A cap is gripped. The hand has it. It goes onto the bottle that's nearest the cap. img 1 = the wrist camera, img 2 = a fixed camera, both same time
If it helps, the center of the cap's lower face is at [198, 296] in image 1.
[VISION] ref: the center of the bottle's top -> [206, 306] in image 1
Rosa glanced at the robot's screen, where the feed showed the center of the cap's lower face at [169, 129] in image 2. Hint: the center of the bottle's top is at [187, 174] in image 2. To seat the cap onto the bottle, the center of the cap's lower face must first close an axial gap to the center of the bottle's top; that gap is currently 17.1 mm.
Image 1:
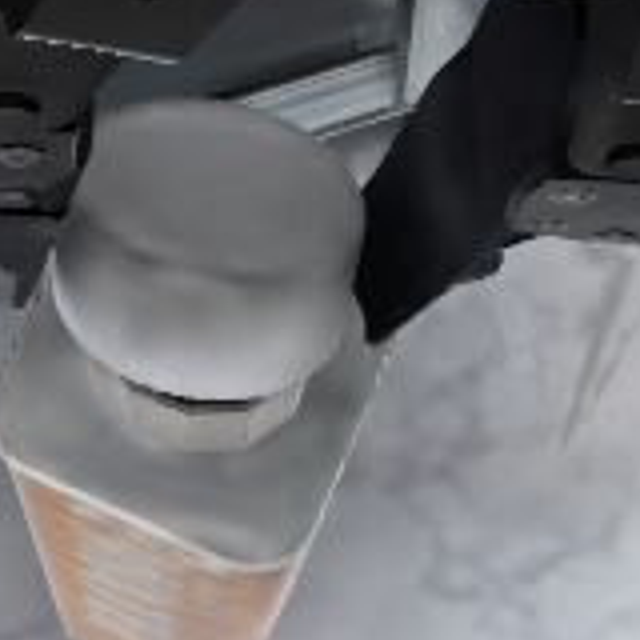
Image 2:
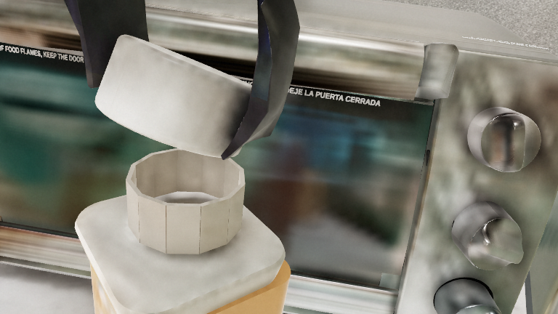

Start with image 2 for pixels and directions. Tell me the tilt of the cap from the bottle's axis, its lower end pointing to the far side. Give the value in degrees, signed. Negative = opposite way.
-13

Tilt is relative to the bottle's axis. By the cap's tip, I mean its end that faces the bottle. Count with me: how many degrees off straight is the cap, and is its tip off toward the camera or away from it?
13 degrees, toward the camera.

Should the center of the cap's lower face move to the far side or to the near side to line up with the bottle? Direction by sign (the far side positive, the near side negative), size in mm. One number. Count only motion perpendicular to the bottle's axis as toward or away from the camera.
3.9

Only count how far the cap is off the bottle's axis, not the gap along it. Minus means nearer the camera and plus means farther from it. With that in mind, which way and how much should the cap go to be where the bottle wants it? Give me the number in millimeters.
+3.9 mm
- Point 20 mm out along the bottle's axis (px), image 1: [209, 247]
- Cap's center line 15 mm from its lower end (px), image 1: [212, 215]
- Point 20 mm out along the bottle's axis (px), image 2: [188, 115]
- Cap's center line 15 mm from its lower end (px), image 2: [187, 80]
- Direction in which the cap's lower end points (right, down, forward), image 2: [-0.38, 0.91, 0.16]
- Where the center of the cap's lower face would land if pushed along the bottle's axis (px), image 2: [169, 180]
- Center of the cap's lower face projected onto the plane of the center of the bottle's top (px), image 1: [196, 344]
